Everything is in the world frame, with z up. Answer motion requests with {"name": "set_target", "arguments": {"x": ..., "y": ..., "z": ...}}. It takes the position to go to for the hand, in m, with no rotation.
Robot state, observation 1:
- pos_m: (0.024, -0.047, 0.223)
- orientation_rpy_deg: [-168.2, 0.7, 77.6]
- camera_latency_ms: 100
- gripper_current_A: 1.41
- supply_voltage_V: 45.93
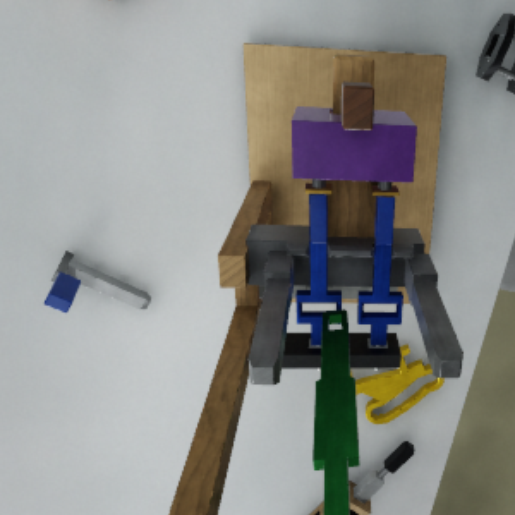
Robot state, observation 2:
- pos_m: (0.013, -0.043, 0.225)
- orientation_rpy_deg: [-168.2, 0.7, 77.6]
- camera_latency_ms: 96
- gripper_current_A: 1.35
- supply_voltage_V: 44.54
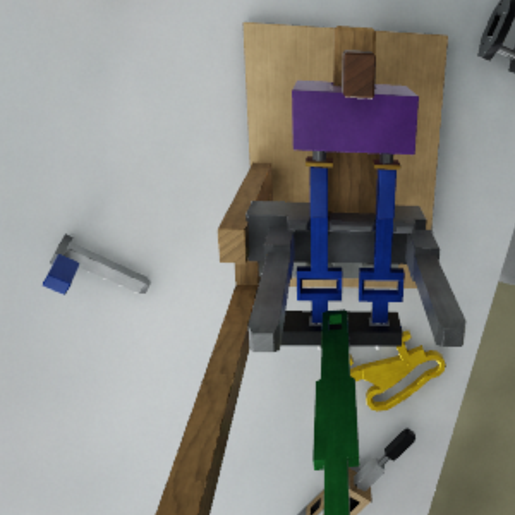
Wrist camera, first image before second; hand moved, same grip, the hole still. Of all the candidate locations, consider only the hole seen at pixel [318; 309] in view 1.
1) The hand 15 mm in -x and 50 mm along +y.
{"name": "set_target", "arguments": {"x": -0.002, "y": 0.007, "z": 0.225}}
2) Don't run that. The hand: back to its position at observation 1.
{"name": "set_target", "arguments": {"x": 0.024, "y": -0.047, "z": 0.223}}
